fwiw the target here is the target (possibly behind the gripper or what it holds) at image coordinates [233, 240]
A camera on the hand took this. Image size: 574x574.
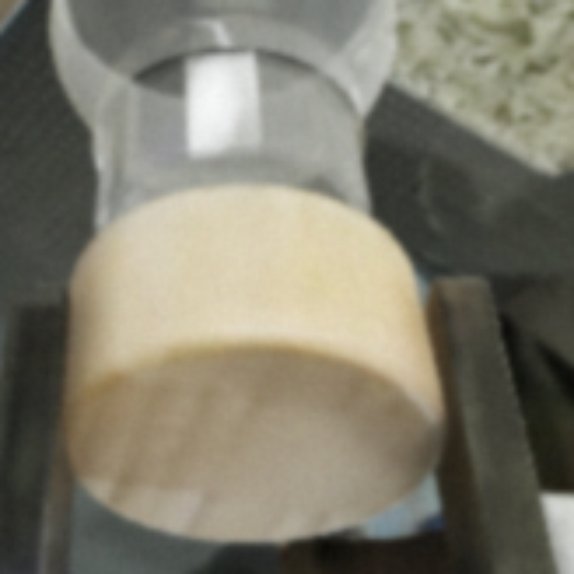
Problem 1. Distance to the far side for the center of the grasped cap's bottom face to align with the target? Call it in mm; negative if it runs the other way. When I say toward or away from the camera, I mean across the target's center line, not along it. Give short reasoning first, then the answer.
Leading end at (240, 297), target at (233, 240)
Gap along the axis ≈ 12.1 mm
Pushed straight on, it lands at (236, 230)
Its miss has a component of 10.6 px to the near side
Scale that way ≈ 4.16 px/mm
Offset = 10.6 / 4.16 = 2.5 mm
Answer: 2.5
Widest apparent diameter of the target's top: 275 px
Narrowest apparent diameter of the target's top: 175 px
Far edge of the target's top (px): (238, 322)
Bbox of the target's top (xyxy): [97, 146, 371, 322]
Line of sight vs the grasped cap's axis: 54°
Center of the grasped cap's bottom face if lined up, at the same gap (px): (237, 308)
